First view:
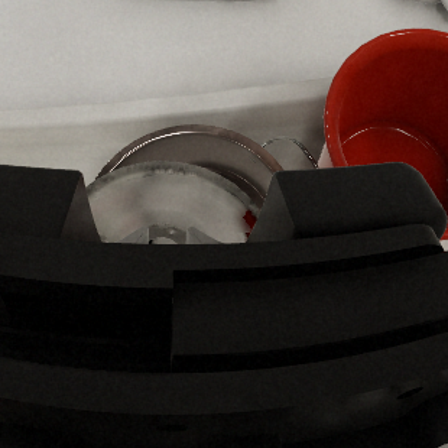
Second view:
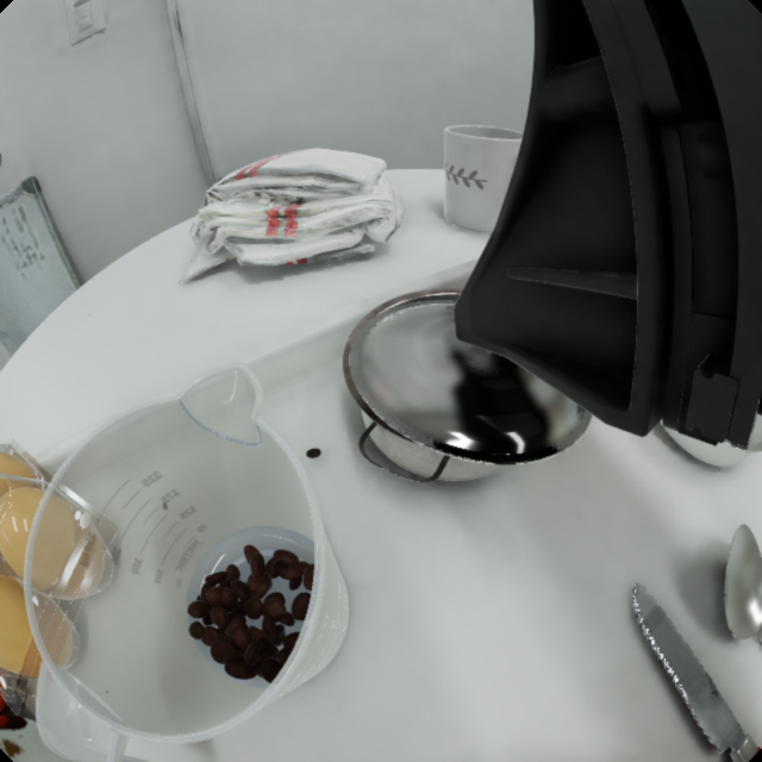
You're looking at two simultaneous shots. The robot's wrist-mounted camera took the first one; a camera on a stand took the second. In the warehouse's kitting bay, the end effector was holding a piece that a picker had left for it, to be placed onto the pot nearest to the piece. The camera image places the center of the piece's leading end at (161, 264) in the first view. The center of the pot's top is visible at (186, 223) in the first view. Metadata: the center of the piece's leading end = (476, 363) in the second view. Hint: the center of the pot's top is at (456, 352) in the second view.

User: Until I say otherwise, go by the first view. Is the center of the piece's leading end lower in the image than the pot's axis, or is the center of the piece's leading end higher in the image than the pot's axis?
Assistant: Lower
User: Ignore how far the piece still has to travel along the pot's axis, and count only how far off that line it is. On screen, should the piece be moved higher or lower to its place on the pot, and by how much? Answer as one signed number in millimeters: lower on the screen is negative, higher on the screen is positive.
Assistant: +21 mm
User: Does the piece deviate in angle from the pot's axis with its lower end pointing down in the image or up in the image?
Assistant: Down
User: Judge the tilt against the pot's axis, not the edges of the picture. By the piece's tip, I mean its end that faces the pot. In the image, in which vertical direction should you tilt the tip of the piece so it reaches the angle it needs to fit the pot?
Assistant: Up
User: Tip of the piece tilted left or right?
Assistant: Left
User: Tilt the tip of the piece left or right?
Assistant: Right
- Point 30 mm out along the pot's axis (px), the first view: (175, 204)
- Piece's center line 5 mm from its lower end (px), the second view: (479, 351)
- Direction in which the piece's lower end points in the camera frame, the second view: [-0.06, 0.76, 0.65]
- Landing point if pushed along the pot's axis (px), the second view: (472, 390)
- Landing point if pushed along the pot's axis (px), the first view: (168, 269)
